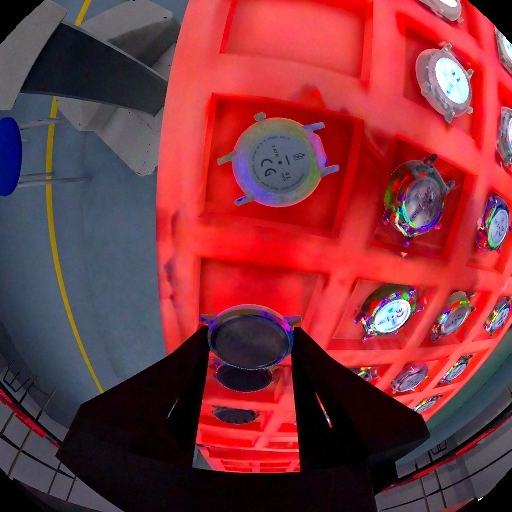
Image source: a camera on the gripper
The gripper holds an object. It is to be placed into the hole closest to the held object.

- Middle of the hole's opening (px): [253, 309]
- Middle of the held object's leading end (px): [251, 330]
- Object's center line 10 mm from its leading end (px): [250, 344]
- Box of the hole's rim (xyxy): [194, 255, 327, 349]
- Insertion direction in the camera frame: [0.03, -0.42, 0.91]
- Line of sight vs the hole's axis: 39°
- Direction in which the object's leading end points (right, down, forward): [0.03, -0.40, 0.91]
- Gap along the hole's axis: 12 mm
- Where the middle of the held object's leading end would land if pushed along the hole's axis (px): [252, 315]
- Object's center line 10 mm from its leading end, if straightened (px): [250, 344]

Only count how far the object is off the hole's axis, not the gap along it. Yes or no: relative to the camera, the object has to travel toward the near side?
Yes

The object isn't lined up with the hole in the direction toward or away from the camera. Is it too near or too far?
Too far

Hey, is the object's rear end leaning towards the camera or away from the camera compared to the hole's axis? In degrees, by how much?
1° towards
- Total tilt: 1°
